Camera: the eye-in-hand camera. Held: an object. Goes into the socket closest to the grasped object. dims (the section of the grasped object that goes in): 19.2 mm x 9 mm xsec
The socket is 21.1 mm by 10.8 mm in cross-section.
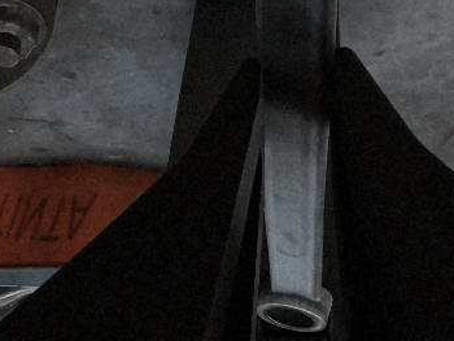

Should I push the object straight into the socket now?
Not yet. Turn the object 13.2° counterclockwise, as seen from its rear end. Then push it straight in.
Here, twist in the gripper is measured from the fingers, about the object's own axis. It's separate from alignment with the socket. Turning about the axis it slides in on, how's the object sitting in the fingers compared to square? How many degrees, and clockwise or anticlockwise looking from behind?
14.7 degrees clockwise
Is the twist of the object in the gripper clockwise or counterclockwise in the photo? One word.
clockwise
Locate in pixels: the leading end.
(294, 316)
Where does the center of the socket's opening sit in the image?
(295, 320)
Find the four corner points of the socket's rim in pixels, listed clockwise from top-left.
(258, 303), (332, 303), (333, 337), (256, 336)
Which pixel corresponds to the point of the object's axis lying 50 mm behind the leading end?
(294, 240)
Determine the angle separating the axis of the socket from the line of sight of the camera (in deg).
20.1°
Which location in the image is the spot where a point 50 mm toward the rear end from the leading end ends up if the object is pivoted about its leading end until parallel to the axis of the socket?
(293, 241)
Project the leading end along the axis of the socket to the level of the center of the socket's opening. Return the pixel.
(294, 320)
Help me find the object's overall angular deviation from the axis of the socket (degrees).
0.4°
